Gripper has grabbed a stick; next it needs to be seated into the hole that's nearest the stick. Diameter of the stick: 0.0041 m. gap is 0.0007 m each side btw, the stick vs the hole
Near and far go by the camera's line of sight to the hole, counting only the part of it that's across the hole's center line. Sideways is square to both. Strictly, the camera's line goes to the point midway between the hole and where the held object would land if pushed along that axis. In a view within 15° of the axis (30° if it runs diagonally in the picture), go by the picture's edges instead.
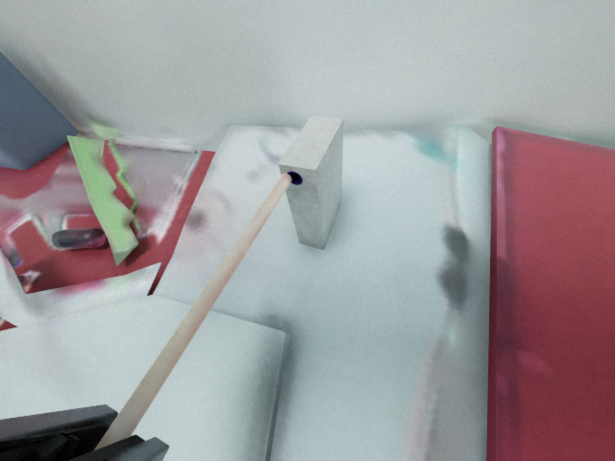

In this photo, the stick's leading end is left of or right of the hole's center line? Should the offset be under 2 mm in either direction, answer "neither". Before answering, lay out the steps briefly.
Leading end at [287, 177], hole at [294, 178]
Gap along the axis ≈ 1.8 mm
Pushed straight in, it lands at [289, 173]
Its miss has a component of 6.7 px left
Scale that way ≈ 2.71 px/mm
Offset = 6.7 / 2.71 = 2.5 mm
Answer: Left
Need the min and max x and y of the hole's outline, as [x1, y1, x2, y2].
[287, 172, 301, 184]
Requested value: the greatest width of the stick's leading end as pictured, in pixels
12
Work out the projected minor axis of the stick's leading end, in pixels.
7
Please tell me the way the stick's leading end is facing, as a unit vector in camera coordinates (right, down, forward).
[0.37, -0.77, 0.51]
